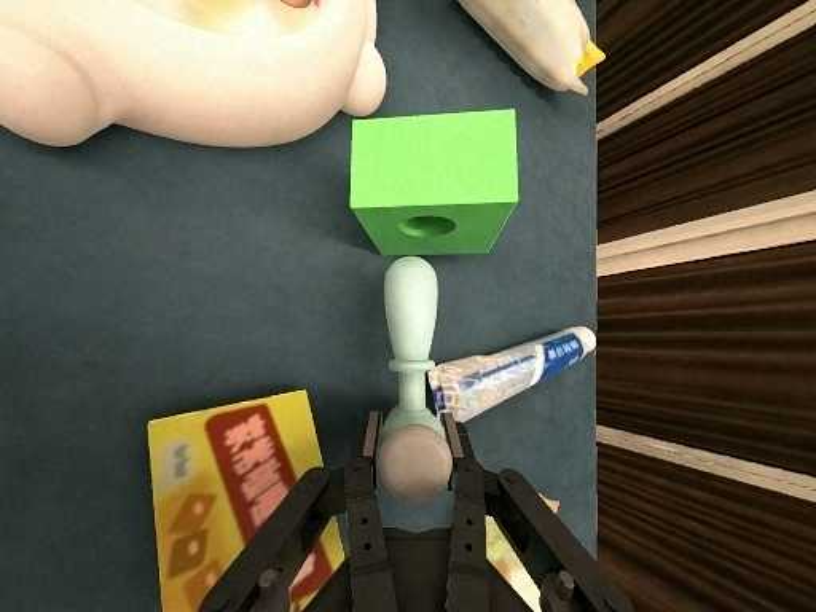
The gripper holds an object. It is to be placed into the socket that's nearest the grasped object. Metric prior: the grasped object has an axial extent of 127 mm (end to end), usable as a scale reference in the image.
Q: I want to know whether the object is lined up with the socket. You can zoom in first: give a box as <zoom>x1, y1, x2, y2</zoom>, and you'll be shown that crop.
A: <zoom>260, 180, 540, 460</zoom>
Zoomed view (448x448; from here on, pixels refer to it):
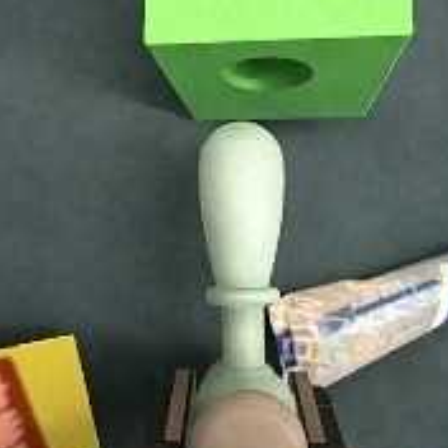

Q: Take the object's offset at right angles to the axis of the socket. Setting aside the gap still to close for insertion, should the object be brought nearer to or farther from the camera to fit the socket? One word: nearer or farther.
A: nearer

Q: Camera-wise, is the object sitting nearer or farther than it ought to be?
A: farther

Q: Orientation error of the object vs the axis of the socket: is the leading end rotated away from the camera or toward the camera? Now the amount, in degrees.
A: away, 1°

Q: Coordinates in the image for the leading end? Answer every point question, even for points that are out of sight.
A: (240, 122)

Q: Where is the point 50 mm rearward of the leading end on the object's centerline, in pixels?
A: (241, 252)

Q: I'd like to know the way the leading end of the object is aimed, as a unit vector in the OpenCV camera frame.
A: [-0.01, -0.99, 0.14]

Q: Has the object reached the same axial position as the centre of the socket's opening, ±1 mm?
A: no

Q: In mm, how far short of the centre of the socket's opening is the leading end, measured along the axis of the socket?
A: 14 mm

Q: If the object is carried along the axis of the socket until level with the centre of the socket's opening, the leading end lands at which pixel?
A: (241, 87)

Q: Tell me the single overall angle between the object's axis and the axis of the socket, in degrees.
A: 2°

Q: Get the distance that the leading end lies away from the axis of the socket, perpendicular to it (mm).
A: 16 mm
